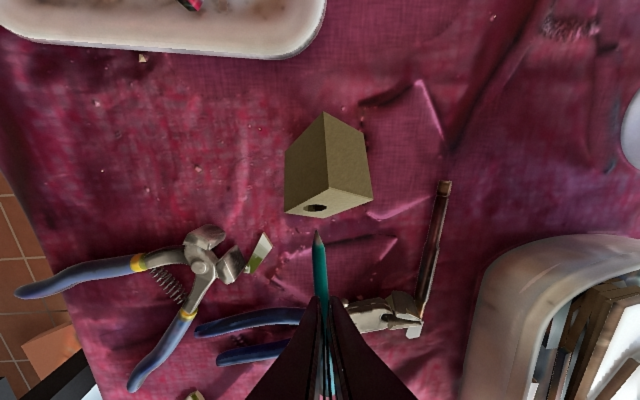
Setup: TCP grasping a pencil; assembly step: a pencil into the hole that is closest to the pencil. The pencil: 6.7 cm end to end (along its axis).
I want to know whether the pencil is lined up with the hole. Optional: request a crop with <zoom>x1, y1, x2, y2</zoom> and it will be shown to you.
<zoom>240, 180, 370, 310</zoom>
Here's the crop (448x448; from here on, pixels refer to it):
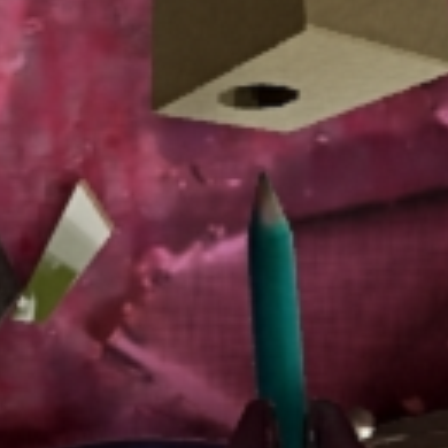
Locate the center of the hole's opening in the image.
[257, 97]
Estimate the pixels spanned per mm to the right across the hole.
6.9
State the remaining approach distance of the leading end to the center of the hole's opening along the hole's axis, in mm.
10 mm
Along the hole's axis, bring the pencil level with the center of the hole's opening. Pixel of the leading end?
[260, 111]
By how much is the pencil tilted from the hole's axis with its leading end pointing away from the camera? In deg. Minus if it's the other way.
-3
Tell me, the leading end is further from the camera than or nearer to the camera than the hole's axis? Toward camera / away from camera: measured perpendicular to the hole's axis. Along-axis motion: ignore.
Further
